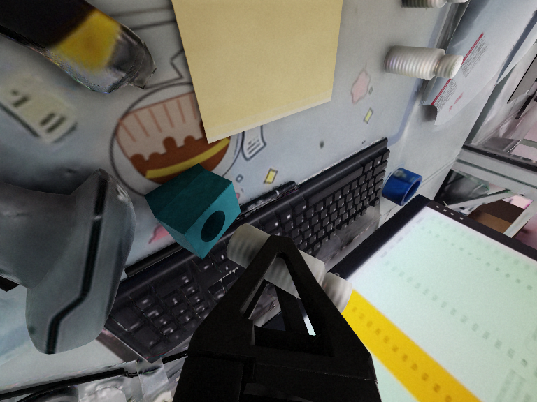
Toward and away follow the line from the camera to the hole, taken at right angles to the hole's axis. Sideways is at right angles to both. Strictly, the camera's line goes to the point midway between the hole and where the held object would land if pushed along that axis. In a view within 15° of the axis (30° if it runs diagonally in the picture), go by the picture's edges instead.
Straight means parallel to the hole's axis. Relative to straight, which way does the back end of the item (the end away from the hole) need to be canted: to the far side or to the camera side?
Camera side

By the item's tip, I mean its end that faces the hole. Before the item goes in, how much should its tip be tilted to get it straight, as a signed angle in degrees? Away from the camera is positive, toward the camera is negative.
+6°

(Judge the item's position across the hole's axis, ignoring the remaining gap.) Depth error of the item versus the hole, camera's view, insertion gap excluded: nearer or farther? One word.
nearer

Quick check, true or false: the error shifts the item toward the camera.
True
